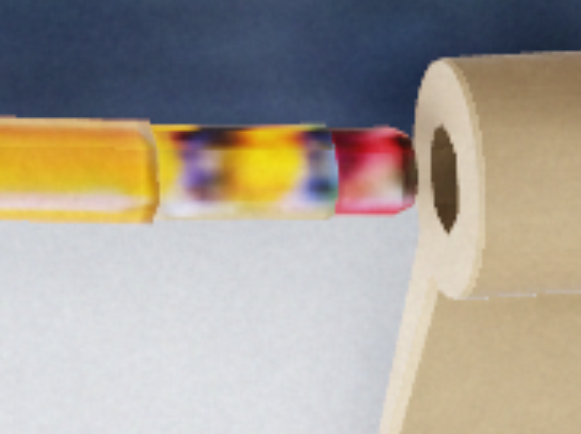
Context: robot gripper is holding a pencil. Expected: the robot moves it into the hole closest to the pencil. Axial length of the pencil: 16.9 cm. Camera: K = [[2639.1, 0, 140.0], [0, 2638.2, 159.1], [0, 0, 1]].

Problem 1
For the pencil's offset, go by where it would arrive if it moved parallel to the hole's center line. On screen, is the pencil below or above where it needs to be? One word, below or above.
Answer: above

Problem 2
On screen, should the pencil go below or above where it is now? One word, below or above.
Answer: below

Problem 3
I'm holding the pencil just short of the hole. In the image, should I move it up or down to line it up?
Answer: down

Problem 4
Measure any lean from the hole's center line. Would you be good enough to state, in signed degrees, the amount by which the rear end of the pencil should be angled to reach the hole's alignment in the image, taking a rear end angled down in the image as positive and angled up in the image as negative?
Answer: +4°

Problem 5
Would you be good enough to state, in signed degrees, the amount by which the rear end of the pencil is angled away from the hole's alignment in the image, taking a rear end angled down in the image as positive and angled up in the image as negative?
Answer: -4°
